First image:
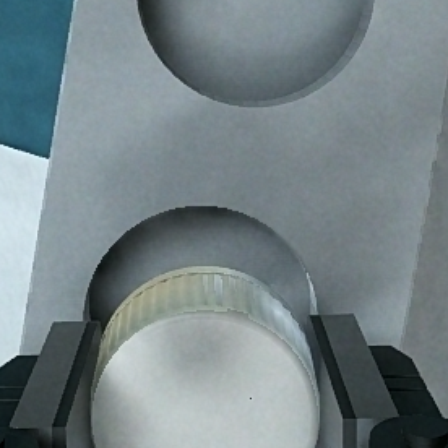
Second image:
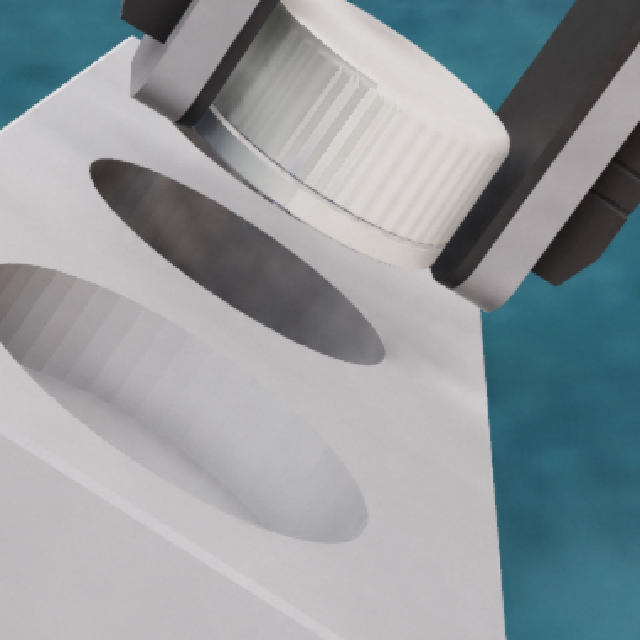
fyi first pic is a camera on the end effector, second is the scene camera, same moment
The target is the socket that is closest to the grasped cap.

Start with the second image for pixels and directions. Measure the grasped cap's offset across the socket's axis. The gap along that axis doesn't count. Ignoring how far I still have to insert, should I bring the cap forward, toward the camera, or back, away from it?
I should bring it back.
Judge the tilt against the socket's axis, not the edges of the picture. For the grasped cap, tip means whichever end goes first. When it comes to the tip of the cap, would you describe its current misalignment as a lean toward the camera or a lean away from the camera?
Away
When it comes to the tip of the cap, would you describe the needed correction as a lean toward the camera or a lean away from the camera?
Toward
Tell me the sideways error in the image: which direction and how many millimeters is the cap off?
Right, 1 mm
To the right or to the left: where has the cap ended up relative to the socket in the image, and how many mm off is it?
To the right, 1 mm
